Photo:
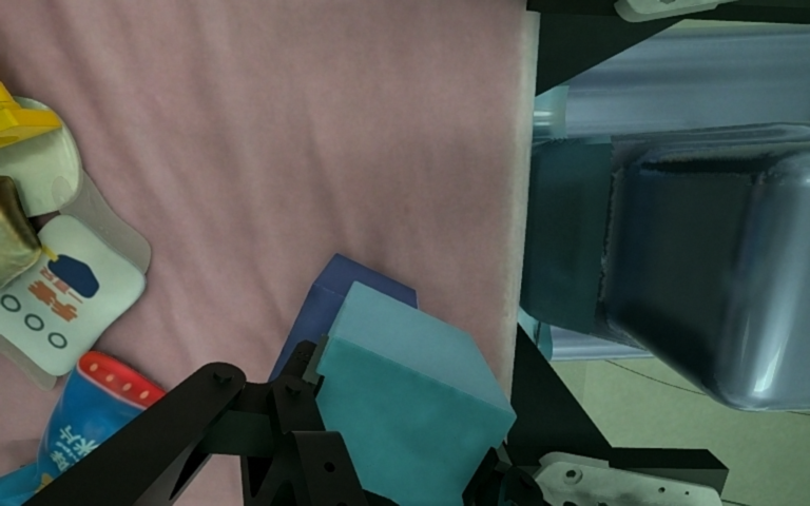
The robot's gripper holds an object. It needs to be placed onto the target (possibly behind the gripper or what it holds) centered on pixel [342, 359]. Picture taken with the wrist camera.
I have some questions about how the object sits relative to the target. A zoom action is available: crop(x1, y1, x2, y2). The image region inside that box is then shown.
crop(240, 56, 690, 506)
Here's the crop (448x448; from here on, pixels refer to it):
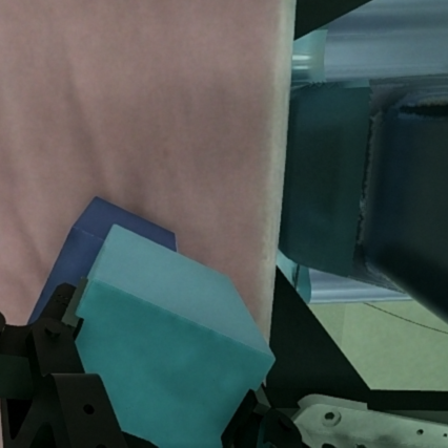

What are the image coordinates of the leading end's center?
x=144, y=304

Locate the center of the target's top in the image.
x=101, y=302

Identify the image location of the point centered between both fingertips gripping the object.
x=153, y=330

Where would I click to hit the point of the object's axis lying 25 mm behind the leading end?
x=144, y=330

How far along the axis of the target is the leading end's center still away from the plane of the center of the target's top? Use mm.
6.3 mm

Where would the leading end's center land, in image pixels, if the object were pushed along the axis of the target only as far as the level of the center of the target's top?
x=145, y=298

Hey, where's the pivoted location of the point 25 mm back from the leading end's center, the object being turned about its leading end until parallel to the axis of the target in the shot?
x=142, y=333

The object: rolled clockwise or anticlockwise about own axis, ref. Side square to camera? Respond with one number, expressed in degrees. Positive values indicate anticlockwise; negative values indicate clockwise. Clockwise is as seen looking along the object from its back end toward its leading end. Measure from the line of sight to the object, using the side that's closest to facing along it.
-25

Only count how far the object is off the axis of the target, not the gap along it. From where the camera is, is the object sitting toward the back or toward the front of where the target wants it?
front

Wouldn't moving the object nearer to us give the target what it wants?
No

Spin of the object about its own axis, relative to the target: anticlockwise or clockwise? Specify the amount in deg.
0°

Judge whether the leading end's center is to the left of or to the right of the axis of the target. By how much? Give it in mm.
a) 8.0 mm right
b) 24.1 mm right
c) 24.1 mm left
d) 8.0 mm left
b

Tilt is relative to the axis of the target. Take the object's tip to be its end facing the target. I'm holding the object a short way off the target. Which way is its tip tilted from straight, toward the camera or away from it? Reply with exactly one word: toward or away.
away

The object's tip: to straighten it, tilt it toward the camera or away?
Toward, by 4°.
